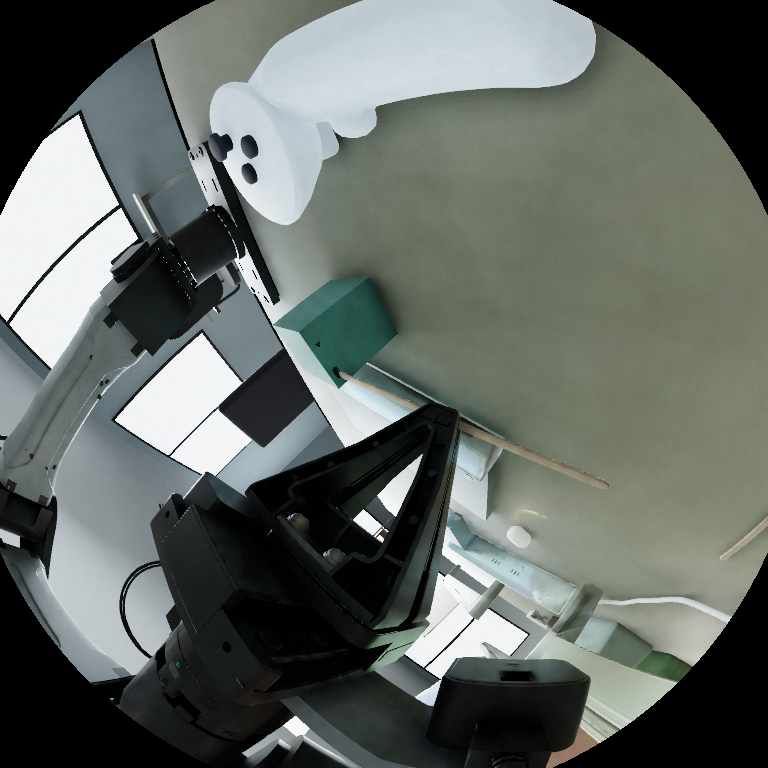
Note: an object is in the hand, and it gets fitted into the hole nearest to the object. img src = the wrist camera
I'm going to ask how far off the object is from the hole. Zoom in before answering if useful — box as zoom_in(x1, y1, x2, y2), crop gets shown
zoom_in(320, 320, 420, 420)
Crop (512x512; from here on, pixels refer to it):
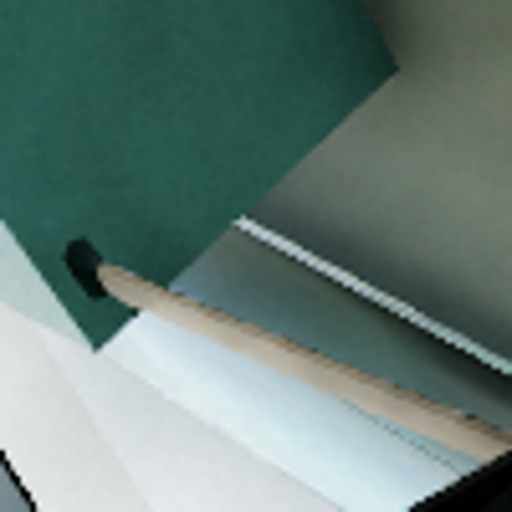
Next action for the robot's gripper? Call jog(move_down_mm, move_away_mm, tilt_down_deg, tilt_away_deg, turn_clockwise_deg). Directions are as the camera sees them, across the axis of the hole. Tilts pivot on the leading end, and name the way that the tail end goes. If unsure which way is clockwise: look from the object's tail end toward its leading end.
jog(-0.2, -0.1, 1, -7, 0)
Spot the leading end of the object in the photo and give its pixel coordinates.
(102, 276)
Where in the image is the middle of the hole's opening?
(88, 269)
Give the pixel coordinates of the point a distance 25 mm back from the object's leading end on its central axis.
(255, 342)
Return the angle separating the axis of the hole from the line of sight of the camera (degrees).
33
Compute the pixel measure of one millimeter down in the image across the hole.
8.9
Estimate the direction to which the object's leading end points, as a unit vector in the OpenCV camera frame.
[-0.71, -0.28, 0.65]
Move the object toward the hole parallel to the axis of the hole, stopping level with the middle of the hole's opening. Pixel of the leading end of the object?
(89, 270)
